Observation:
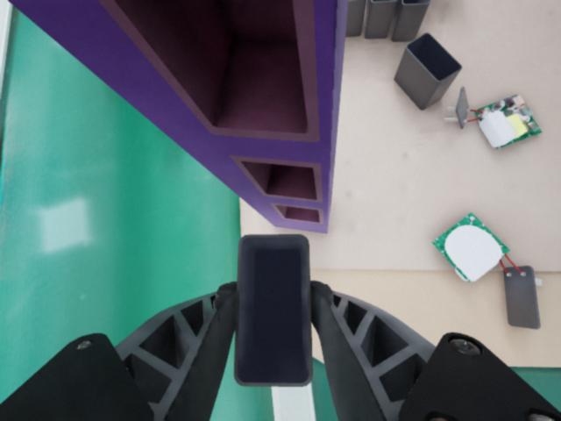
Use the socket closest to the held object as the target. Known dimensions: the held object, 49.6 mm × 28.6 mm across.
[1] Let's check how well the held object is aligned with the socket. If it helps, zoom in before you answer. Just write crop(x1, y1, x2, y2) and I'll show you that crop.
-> crop(90, 80, 410, 400)
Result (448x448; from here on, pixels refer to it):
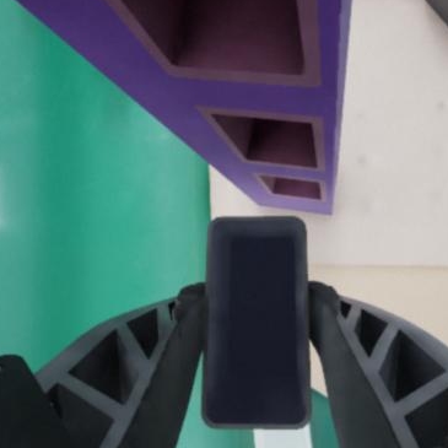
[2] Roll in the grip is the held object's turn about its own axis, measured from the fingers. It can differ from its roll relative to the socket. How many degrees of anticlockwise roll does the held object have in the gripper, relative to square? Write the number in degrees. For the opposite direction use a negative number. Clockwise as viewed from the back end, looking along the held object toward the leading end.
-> +1
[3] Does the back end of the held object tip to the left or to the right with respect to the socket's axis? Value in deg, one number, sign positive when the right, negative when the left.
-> +9
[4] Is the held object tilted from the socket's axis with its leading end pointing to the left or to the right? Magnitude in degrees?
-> Left, 9°
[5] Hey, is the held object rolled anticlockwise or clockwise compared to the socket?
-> Clockwise
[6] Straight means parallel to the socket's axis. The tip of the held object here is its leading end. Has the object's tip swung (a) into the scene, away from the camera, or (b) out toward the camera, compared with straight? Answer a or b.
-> a
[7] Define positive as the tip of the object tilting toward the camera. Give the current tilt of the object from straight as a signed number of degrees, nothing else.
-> -3
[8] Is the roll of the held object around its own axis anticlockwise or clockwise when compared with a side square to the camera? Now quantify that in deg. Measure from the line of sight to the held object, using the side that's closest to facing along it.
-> Anticlockwise, 2°
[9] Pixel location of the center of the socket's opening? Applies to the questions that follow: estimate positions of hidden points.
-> (272, 145)
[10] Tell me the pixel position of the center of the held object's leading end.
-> (260, 227)
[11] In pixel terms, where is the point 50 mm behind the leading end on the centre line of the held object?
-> (260, 382)
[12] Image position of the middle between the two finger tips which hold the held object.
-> (258, 306)
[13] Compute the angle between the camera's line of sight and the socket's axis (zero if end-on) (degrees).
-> 74°
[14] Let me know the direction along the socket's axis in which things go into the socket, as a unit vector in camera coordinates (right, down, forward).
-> [0.16, -0.97, 0.19]
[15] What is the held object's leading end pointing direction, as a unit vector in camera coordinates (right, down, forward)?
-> [0.00, -0.97, 0.24]
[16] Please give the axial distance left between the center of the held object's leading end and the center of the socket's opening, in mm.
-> 29.2 mm
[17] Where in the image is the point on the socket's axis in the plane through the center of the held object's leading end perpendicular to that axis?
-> (259, 226)
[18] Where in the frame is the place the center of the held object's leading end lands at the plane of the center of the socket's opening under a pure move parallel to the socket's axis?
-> (273, 148)
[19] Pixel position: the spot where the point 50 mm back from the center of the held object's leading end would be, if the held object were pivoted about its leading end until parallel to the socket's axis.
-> (235, 378)
